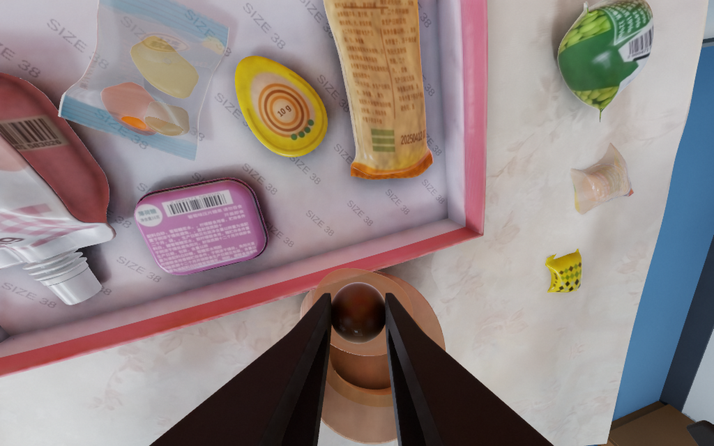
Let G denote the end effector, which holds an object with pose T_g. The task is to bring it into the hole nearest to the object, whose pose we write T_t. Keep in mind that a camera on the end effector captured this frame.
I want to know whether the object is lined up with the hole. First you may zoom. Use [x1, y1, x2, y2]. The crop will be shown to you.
[220, 160, 500, 440]
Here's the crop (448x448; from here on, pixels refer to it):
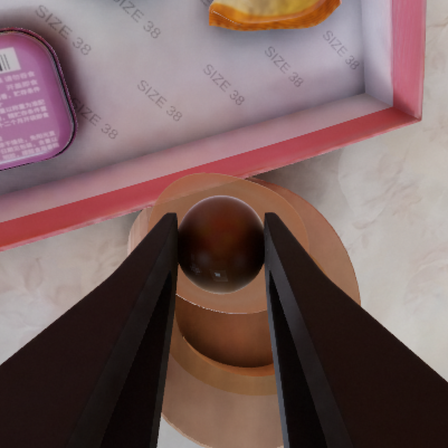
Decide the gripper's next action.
Tilt the object's rear end 12° right and 6° up in the image, pivoting on its leading end. Move the object 12 mm right and 19 mm down in the image. Then guide it straight in.
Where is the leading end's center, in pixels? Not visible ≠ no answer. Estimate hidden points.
[227, 237]
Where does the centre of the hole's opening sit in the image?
[249, 300]
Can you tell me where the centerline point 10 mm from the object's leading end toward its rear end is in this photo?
[227, 239]
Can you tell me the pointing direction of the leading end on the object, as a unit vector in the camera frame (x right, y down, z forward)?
[0.02, 0.29, 0.96]
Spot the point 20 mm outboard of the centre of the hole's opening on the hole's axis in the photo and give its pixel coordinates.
[267, 307]
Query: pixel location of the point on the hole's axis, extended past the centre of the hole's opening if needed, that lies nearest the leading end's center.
[268, 307]
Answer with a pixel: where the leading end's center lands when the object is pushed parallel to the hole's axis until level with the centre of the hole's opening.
[215, 240]
